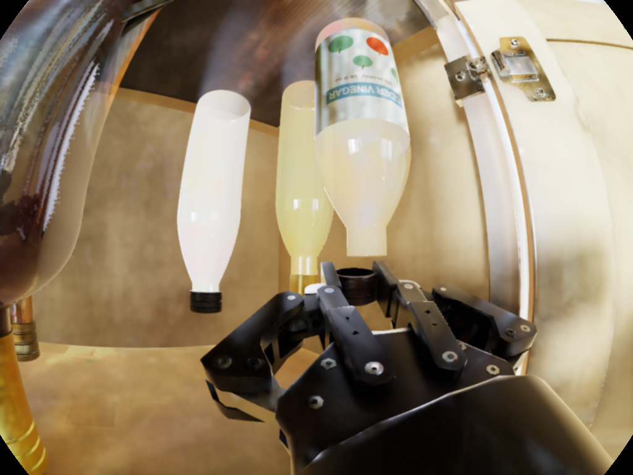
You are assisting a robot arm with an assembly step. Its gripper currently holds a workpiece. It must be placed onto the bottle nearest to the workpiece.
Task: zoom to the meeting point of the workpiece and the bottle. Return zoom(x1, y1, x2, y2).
zoom(290, 220, 400, 330)
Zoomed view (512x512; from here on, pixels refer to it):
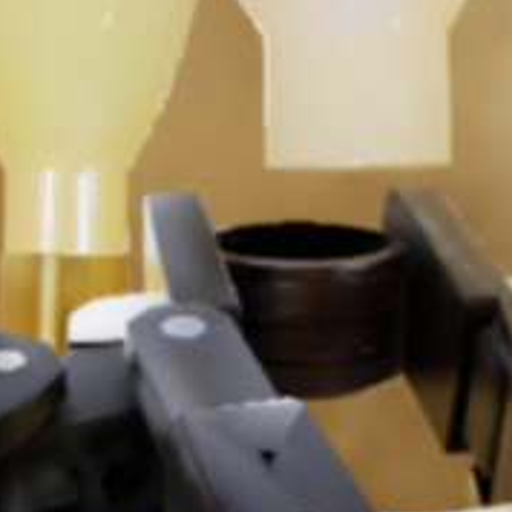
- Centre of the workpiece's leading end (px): [300, 240]
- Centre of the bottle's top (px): [358, 165]
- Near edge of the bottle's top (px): [361, 159]
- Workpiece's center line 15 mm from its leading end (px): [298, 345]
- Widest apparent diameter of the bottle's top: 184 px
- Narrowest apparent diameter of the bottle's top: 12 px
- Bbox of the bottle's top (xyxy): [267, 159, 451, 171]
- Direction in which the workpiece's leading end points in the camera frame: [-0.01, -1.00, -0.08]
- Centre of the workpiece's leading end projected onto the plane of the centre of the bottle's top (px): [299, 167]
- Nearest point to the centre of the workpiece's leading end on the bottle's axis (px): [359, 239]
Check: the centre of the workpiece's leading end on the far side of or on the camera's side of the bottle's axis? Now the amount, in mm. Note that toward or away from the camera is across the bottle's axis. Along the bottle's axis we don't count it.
Unclear from this view: somewhere between 9 mm to the camera's side and 15 mm to the far side. A closer look or another angle would help.
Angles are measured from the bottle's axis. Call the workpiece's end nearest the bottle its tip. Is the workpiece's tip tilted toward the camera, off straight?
Yes.
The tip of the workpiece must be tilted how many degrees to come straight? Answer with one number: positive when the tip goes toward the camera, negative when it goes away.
-12°
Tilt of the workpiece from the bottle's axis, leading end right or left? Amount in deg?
Right, 1 degree
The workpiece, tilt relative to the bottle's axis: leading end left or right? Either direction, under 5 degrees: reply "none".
none
